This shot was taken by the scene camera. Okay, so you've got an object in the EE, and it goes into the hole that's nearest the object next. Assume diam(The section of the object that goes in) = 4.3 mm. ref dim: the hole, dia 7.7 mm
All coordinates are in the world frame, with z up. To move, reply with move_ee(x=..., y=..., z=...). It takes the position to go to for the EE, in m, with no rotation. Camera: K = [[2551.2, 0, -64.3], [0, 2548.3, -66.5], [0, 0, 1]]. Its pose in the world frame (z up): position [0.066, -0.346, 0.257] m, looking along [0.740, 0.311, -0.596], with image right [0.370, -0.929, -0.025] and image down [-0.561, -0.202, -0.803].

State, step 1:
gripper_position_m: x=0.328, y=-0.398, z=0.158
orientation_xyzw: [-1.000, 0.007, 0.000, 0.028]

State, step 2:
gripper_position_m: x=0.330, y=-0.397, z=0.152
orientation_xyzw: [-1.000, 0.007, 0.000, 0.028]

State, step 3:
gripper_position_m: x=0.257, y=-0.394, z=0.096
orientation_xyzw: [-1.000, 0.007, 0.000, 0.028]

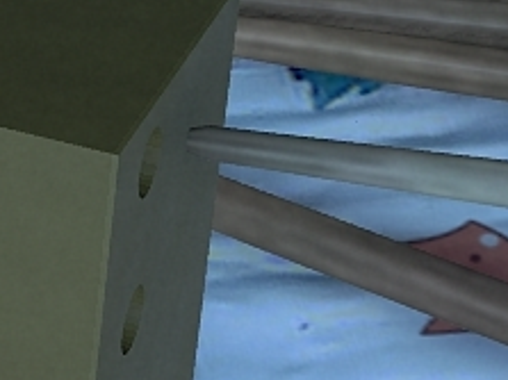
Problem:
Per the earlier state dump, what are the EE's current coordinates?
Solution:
x=0.257, y=-0.394, z=0.096
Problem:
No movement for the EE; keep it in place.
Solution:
move_ee(x=0.257, y=-0.394, z=0.096)
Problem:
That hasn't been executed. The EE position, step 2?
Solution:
x=0.330, y=-0.397, z=0.152
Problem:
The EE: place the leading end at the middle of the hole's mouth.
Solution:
move_ee(x=0.254, y=-0.391, z=0.094)
